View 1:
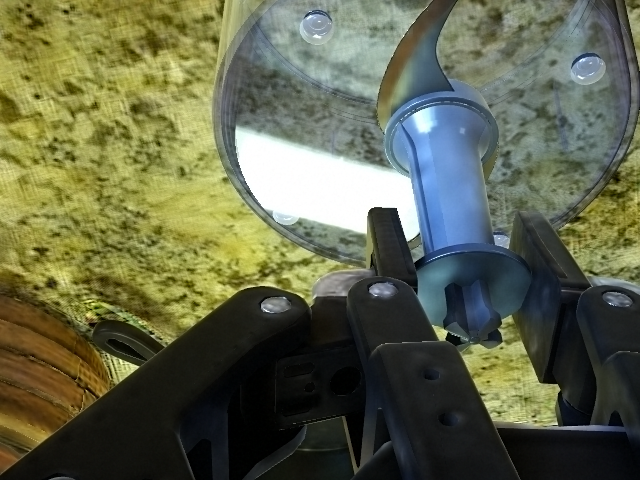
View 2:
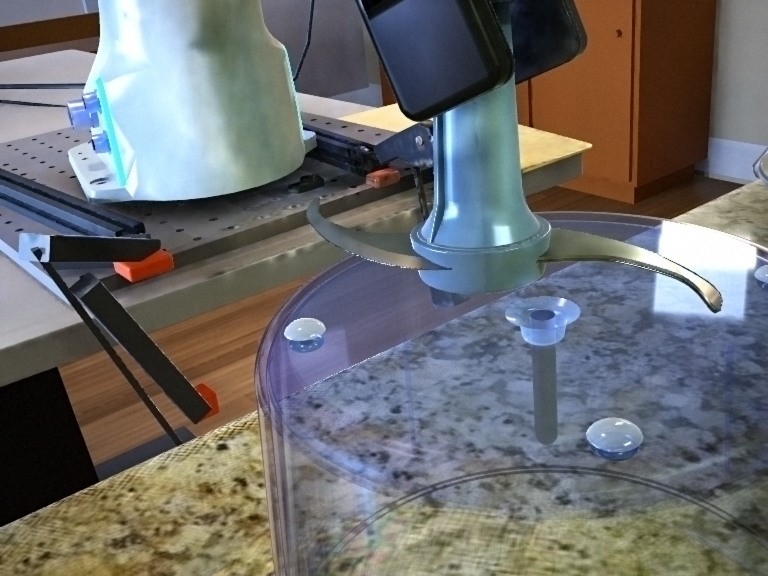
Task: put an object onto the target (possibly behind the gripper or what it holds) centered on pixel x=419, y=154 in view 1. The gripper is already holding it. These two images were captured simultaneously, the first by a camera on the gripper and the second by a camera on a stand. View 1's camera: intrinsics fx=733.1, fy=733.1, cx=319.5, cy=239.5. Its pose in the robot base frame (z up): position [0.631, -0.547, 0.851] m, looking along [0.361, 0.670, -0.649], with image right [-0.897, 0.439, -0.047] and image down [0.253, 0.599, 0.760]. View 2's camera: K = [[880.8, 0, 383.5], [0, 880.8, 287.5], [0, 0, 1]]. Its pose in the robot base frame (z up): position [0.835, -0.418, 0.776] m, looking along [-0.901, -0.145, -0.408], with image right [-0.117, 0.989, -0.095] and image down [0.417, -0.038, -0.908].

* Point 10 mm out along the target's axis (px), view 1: (421, 179)
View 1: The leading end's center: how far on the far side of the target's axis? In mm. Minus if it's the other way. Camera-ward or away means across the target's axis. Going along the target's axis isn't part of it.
-15
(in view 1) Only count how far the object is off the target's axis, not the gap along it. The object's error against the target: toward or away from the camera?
Toward
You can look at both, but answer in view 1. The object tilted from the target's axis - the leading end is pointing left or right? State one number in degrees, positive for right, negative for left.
-3
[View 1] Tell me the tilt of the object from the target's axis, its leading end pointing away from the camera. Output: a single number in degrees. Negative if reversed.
0
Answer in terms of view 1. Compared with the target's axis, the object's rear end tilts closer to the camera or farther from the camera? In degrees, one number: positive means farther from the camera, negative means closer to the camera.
0
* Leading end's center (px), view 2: (481, 271)
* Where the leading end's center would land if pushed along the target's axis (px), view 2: (482, 284)
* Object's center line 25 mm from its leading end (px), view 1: (448, 185)
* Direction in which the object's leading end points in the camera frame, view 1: [0.00, -0.75, 0.66]
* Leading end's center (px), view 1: (436, 118)
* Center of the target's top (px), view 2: (545, 301)
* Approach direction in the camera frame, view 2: [0.09, 0.91, 0.41]
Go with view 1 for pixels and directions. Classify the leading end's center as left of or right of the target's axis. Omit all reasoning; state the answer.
Right
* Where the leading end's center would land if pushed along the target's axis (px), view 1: (436, 111)
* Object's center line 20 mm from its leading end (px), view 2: (477, 179)
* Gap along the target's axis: 3 mm
